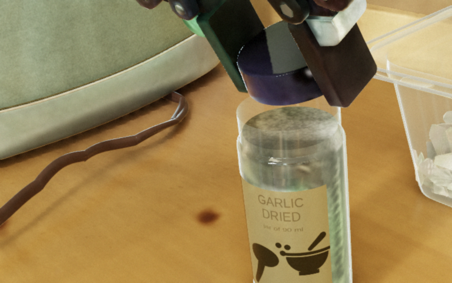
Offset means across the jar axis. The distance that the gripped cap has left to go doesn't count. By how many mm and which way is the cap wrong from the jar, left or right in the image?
7 mm right
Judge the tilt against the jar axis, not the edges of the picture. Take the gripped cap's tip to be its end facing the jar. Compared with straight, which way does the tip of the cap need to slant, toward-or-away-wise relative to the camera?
Toward the camera
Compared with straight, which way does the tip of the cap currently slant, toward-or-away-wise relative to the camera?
Away from the camera
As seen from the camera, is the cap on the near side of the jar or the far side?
far
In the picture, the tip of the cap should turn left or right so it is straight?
left
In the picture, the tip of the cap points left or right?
right
